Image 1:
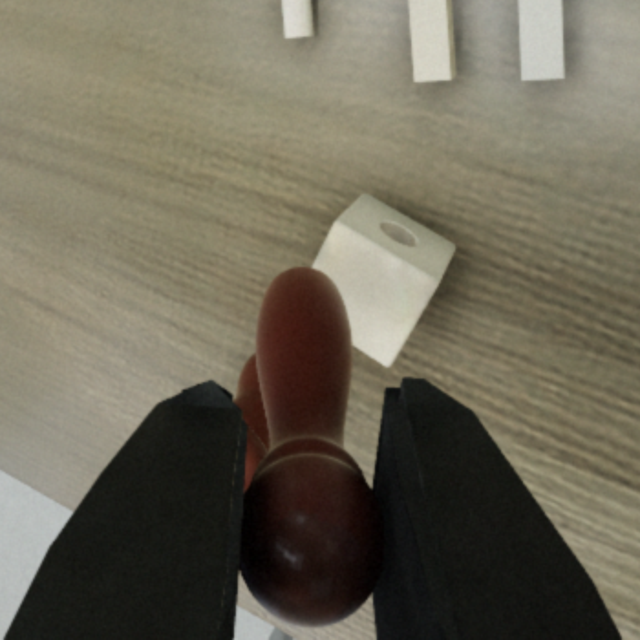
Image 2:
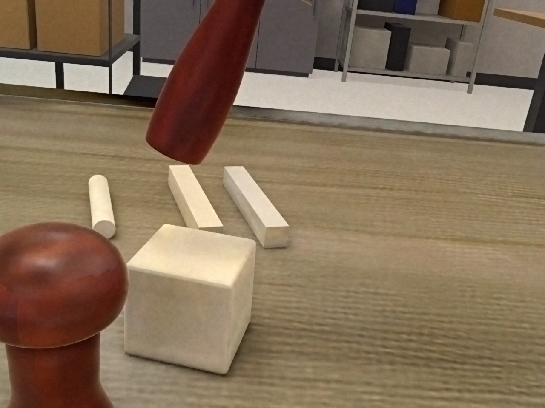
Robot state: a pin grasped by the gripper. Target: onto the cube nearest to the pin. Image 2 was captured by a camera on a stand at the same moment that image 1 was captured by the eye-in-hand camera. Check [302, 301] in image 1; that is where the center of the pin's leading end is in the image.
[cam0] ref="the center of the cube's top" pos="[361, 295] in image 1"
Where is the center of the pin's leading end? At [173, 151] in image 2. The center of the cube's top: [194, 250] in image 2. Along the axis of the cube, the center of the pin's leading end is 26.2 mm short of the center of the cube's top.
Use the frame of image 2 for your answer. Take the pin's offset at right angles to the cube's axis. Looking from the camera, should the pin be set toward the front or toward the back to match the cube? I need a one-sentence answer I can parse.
It should be set toward the front.
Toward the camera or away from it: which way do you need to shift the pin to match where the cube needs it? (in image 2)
Toward
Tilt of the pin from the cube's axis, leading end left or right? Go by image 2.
Left
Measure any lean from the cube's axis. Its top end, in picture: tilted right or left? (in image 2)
right
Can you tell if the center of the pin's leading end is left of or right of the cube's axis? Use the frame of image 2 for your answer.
Left
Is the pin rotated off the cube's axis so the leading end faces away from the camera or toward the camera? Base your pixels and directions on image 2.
Toward
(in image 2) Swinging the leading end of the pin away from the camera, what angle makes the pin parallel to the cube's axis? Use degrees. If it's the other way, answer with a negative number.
3
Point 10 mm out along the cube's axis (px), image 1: [350, 312]
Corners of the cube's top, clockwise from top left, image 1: [334, 220], [439, 283], [388, 371], [290, 307]
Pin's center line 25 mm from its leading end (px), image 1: [304, 362]
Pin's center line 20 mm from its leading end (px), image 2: [203, 85]
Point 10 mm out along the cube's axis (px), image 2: [196, 218]
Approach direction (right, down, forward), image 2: [-0.10, 0.91, 0.39]
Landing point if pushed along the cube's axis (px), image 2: [169, 236]
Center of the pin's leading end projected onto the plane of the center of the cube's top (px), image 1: [338, 259]
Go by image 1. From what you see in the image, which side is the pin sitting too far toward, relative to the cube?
The left
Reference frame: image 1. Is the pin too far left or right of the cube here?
left
